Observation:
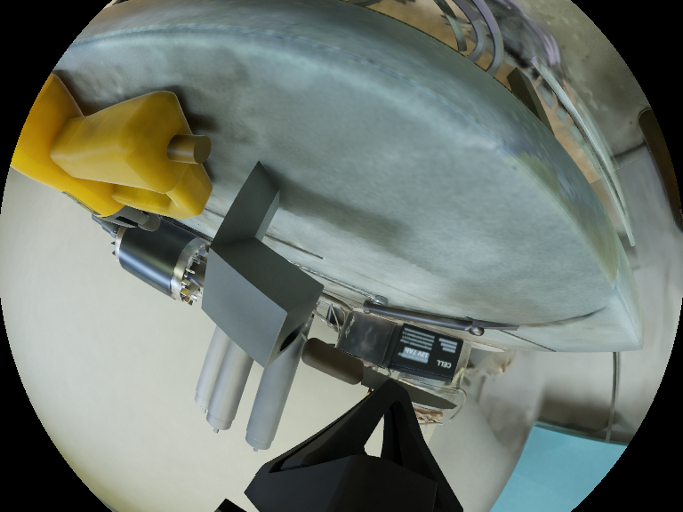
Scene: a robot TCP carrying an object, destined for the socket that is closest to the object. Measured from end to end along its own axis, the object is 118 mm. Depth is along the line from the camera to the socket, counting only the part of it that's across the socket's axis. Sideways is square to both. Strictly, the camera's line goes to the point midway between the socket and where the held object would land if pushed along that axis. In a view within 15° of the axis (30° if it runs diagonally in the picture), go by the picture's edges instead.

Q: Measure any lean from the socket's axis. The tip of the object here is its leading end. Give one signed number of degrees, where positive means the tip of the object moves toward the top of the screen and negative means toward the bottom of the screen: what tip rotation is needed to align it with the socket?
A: 9
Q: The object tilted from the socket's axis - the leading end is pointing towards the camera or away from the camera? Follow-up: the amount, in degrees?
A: 22 degrees towards
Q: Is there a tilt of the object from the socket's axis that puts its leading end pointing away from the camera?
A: No
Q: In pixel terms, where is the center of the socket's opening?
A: [291, 338]
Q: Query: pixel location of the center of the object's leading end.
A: [304, 347]
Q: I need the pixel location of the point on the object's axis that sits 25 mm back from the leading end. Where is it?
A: [348, 368]
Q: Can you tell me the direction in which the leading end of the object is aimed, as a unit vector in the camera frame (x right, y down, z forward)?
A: [-0.83, -0.53, -0.18]
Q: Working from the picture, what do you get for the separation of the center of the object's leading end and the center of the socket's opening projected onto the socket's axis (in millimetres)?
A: 7.0
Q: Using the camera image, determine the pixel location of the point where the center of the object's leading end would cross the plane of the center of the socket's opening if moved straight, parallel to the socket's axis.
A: [292, 338]
